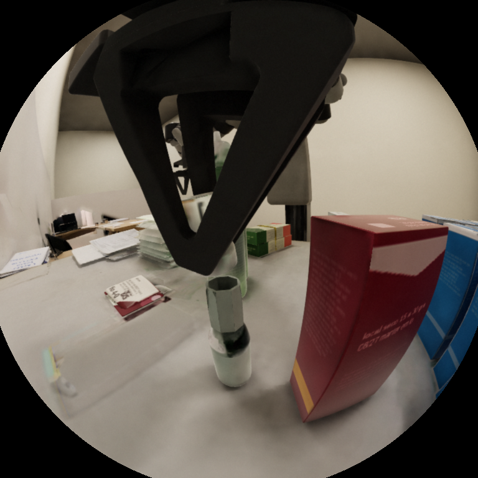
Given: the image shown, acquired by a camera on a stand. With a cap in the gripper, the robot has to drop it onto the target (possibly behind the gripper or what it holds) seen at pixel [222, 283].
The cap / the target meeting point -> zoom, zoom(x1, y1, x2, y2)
zoom(130, 130, 300, 300)
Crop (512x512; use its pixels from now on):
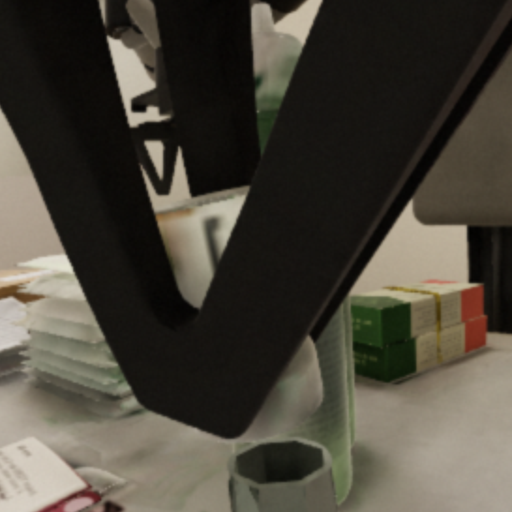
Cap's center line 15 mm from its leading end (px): (230, 305)
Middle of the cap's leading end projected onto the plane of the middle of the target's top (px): (262, 466)
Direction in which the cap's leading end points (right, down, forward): [0.17, 0.93, 0.33]
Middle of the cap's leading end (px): (255, 404)
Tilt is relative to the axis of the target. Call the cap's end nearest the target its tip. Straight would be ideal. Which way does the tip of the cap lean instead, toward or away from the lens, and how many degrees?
Away from the lens, 5.3°
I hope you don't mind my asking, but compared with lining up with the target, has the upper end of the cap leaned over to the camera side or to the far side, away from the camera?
Camera side
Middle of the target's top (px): (278, 460)
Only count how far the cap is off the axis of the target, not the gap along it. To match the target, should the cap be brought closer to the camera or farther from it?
Farther
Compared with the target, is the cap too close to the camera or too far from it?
Too close
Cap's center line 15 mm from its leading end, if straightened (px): (244, 300)
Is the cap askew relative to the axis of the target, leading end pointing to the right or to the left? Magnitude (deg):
7.5 degrees right
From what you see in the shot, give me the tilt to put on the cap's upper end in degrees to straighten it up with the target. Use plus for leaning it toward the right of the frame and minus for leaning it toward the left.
7.5°
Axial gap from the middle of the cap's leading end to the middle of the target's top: 10 mm
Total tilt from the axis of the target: 9.2 degrees
